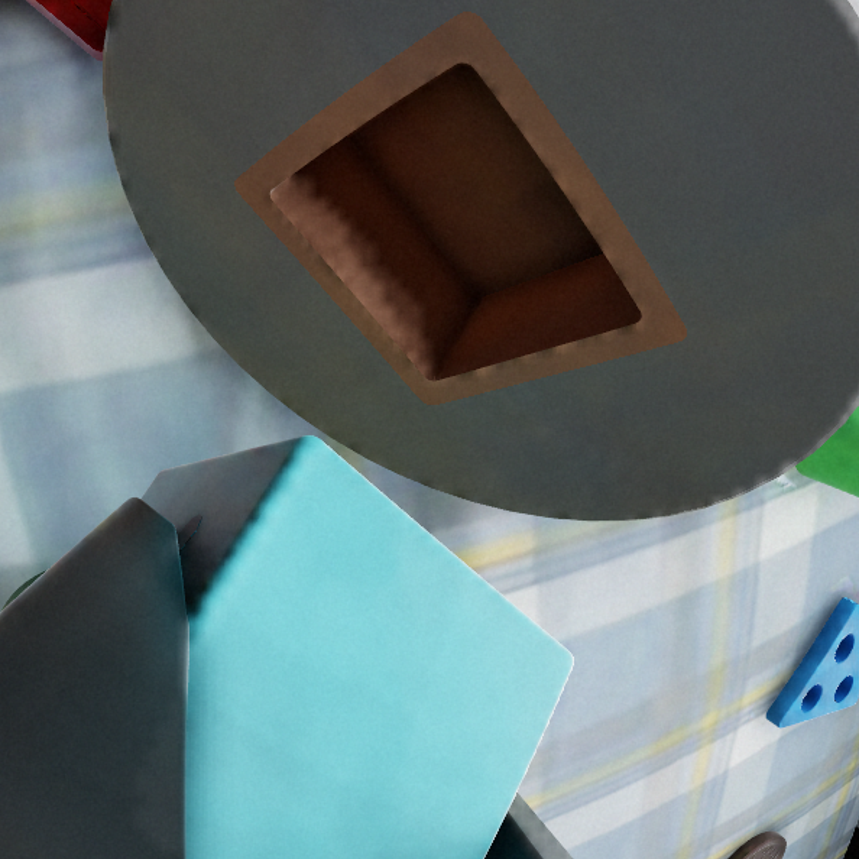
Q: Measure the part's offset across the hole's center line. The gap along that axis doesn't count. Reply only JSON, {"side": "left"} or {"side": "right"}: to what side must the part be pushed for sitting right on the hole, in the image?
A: {"side": "left"}
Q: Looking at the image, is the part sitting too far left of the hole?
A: No
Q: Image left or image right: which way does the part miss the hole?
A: Image right
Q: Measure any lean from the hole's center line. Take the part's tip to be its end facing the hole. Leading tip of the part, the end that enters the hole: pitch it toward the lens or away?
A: Away
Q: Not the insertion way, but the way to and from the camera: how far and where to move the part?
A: 4 mm closer to the camera
